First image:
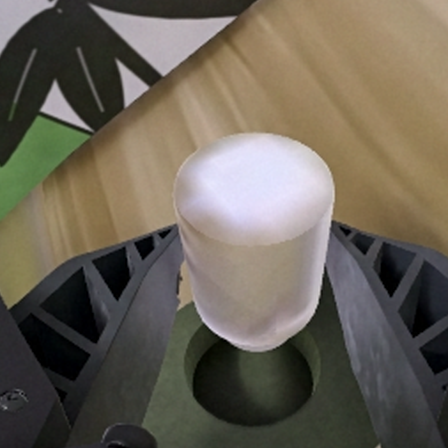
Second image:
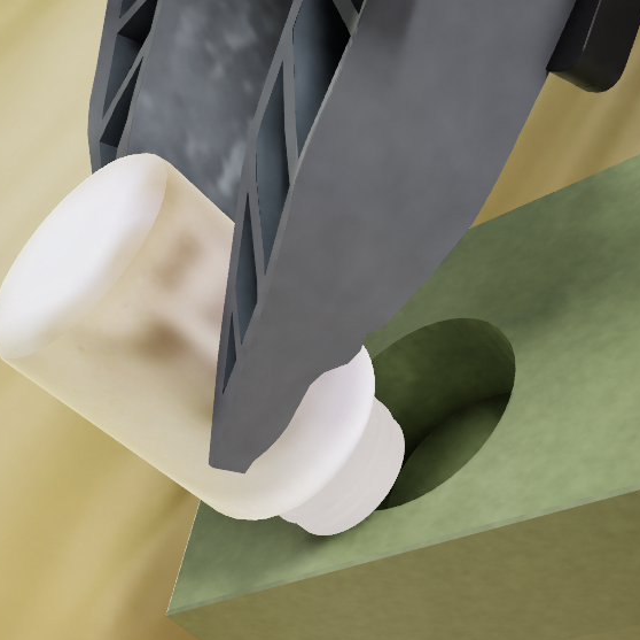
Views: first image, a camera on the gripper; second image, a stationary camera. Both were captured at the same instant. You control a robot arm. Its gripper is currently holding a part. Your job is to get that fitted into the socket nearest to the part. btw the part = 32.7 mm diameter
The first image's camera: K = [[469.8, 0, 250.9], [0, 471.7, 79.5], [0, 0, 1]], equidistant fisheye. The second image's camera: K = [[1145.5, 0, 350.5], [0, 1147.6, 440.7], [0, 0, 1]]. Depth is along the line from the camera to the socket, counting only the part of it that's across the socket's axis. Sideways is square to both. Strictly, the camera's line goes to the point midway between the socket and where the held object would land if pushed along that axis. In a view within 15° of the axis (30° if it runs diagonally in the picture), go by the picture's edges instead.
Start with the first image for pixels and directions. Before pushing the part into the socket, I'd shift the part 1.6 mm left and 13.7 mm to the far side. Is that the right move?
No. That move goes the wrong way. Swing the part's back end 4 degrees to the near side, pivoting on its leading end. Shift the part 1.6 mm left and 13.7 mm to the near side. Then push it straight in.
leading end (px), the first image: (257, 318)
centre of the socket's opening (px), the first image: (251, 362)
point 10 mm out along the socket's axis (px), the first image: (251, 350)
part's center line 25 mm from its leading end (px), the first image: (255, 269)
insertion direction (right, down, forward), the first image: [0.01, 0.81, 0.59]
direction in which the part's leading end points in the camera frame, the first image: [0.02, 0.85, 0.53]
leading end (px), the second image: (347, 472)
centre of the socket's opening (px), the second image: (411, 410)
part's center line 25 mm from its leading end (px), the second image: (237, 384)
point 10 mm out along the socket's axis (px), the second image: (374, 371)
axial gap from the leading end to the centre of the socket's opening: 0.8 mm
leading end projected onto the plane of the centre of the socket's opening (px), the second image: (350, 475)
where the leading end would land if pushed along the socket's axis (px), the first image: (257, 319)

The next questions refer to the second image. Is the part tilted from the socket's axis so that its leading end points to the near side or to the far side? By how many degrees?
1 degree to the far side

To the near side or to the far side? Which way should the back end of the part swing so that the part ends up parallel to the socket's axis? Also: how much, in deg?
1 degree to the far side
